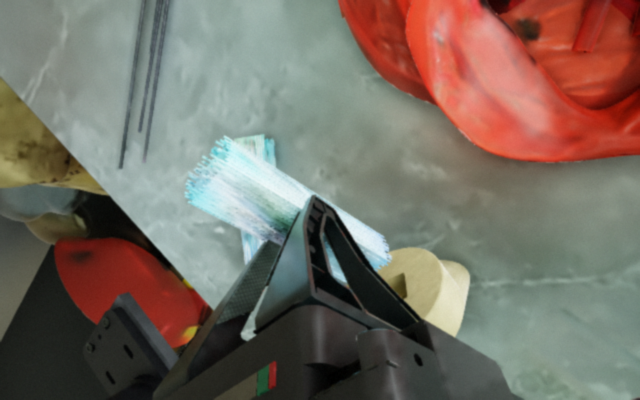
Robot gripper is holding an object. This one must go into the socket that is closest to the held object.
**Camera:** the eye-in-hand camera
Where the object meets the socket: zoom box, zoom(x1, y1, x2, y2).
zoom(200, 80, 490, 370)
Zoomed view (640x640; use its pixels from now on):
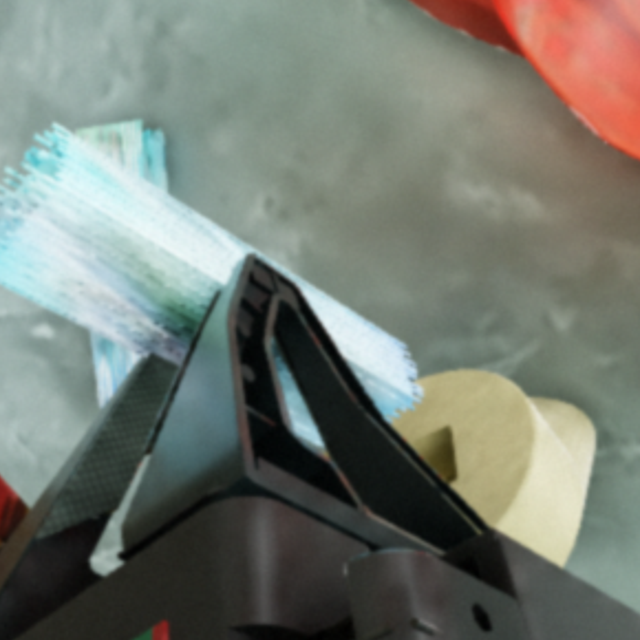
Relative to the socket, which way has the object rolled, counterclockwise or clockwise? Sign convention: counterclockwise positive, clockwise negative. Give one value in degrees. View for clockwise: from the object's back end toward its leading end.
0
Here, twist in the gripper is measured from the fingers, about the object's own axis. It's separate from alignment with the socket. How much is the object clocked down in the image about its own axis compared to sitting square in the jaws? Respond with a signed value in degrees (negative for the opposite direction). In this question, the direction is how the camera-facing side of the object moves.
0
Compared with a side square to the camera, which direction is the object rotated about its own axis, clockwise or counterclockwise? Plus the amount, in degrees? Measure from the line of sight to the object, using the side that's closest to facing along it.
36° clockwise
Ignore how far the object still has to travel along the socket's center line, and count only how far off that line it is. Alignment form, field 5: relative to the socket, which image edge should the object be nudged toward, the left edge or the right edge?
Left edge
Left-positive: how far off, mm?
-5.7 mm
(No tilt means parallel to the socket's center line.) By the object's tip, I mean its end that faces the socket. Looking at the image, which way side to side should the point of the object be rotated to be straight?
Left
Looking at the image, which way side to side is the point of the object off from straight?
Right
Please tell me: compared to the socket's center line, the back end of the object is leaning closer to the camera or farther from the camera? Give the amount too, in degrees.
12° closer
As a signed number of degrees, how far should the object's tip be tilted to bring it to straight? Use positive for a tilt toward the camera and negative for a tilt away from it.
+12°
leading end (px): (378, 404)
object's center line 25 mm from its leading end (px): (303, 362)
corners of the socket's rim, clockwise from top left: (358, 468), (450, 423), (459, 479), (359, 525)
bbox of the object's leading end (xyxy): [336, 353, 423, 459]
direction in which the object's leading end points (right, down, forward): [0.72, 0.46, 0.52]
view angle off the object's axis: 47°
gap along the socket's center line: 19.8 mm
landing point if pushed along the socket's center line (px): (424, 459)
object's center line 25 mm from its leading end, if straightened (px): (315, 330)
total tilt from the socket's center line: 19°
